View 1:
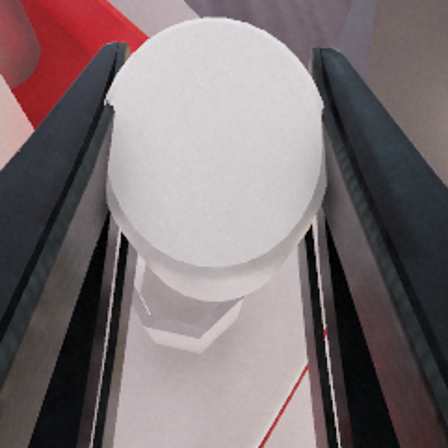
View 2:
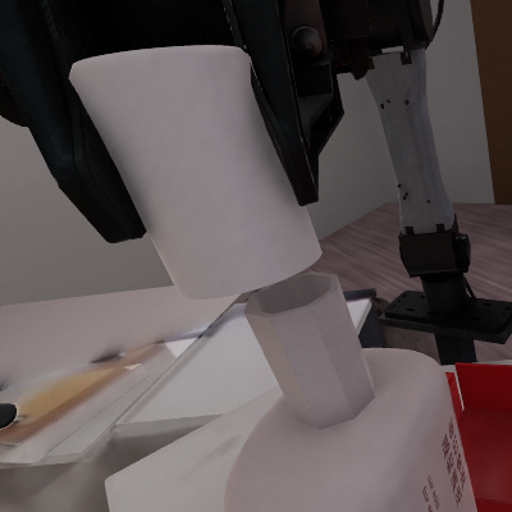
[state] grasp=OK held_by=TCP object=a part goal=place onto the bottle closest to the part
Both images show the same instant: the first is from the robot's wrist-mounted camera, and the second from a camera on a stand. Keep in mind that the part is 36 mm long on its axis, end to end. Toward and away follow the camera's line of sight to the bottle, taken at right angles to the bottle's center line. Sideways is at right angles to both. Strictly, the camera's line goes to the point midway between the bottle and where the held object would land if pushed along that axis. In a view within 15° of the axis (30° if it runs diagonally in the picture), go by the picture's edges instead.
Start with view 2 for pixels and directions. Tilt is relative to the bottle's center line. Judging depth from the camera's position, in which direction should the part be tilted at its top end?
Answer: Toward the camera's position
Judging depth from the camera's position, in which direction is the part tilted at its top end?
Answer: Away from the camera's position
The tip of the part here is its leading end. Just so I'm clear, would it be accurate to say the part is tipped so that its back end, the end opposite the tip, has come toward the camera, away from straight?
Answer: No
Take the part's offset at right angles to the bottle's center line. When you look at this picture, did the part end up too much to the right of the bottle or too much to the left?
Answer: left
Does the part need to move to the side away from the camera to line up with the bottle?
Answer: Yes
